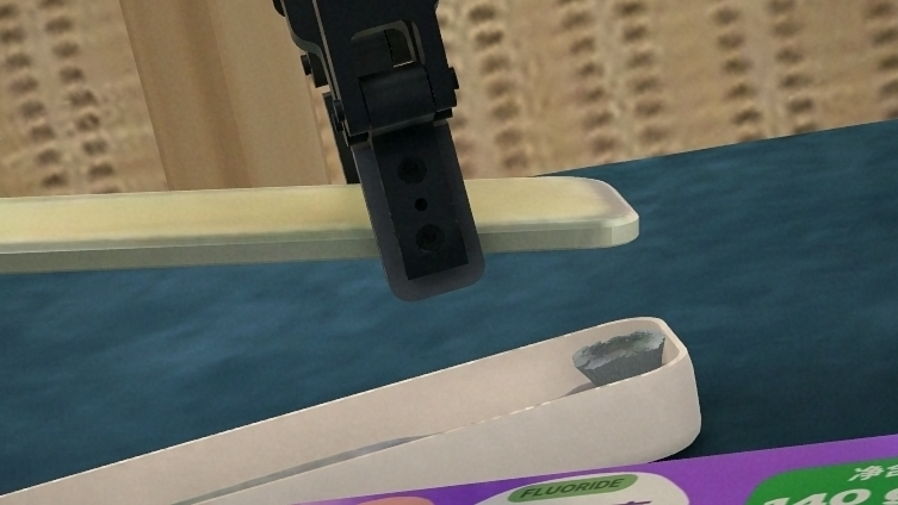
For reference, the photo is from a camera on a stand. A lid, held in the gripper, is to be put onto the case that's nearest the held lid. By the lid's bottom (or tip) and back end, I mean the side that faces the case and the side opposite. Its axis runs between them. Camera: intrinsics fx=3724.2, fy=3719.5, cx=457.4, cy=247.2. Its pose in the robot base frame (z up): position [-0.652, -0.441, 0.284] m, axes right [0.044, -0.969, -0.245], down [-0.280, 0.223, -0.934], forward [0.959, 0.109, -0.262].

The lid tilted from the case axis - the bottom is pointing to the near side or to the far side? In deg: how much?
0 degrees
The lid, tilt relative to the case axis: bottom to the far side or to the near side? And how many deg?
0 degrees
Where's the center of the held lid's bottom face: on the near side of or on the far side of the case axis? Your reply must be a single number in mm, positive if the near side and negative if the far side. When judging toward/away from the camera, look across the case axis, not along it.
-2
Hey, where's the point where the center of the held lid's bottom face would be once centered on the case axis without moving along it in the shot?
[218, 236]
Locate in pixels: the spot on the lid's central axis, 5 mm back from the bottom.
[201, 217]
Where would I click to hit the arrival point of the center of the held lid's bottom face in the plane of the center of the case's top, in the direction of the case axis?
[261, 449]
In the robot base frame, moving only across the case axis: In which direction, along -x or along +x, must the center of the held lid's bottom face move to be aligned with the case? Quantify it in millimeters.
-x, 2 mm
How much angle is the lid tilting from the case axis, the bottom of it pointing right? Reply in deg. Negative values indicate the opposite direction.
-14
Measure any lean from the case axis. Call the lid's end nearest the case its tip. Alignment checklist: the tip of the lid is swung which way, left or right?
left
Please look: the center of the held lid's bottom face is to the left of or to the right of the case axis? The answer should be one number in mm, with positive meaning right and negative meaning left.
-4
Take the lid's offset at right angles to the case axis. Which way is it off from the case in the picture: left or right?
Left
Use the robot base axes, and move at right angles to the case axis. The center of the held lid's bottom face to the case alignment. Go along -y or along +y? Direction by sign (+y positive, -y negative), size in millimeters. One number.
-4
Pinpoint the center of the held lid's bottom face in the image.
[201, 239]
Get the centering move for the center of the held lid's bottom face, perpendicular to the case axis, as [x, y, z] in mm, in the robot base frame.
[-1.6, -4.2, 0.0]
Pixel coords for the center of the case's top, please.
[277, 448]
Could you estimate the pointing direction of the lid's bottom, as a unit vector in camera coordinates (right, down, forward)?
[0.01, 0.97, 0.23]
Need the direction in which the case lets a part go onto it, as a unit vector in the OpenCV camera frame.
[0.24, 0.93, 0.26]
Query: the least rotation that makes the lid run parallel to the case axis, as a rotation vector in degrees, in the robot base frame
[-13, -3, 0]
